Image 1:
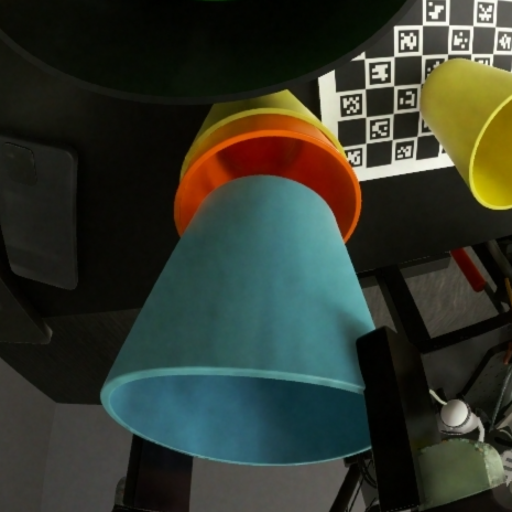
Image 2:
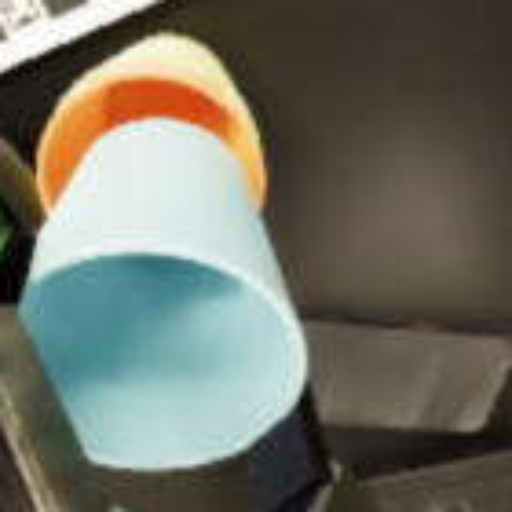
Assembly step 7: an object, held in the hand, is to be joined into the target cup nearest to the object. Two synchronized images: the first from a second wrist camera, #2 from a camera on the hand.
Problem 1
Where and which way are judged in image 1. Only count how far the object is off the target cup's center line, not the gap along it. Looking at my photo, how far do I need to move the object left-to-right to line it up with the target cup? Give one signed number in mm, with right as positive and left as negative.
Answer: +2.8 mm
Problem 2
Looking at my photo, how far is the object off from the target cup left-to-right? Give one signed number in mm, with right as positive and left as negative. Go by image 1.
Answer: -2.8 mm
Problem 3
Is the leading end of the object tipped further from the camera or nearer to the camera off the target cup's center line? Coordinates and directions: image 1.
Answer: Further
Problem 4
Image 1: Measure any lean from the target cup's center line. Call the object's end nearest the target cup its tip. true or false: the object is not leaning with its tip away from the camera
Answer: false
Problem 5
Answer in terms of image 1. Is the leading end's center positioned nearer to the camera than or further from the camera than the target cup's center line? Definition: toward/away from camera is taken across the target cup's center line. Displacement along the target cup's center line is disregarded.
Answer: Further
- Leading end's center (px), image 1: [264, 234]
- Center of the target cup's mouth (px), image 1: [269, 217]
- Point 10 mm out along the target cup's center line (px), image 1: [272, 234]
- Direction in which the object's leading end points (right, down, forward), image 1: [0.02, -0.60, 0.80]
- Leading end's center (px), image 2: [162, 195]
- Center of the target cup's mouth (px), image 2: [151, 184]
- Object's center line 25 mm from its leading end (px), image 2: [158, 239]
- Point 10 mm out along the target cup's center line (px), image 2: [148, 196]
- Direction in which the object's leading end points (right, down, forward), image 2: [-0.02, -0.61, 0.79]
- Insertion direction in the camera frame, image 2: [0.01, -0.49, 0.87]
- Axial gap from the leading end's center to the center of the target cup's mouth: 0.0055 m
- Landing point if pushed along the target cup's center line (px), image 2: [164, 188]
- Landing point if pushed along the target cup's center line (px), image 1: [263, 225]
